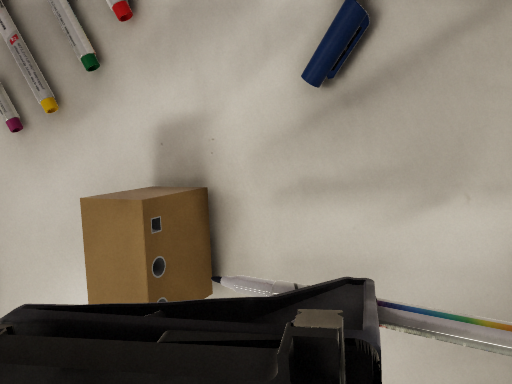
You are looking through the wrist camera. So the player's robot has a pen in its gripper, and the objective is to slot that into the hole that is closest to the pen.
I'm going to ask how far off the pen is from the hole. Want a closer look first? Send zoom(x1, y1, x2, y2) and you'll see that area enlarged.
zoom(110, 180, 280, 350)
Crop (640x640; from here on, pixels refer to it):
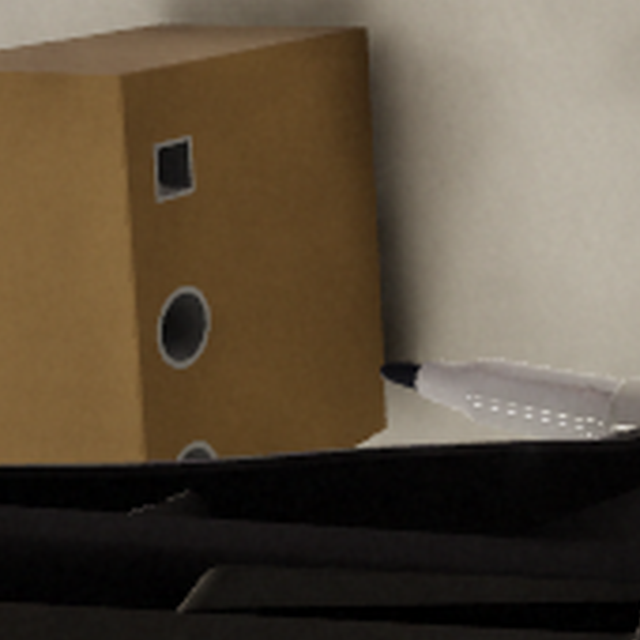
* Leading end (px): [381, 369]
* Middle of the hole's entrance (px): [184, 327]
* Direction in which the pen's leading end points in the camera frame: [-0.84, -0.06, 0.54]
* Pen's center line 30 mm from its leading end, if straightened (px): [596, 395]
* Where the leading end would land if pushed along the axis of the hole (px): [187, 345]
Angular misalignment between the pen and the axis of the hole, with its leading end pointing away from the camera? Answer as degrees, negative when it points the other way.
5.2
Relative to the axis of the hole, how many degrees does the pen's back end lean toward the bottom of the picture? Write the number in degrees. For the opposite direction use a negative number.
3.6
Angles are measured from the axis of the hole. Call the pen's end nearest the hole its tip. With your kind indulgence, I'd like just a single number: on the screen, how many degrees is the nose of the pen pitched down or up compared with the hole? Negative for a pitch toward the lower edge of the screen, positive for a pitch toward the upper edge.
+3.6°
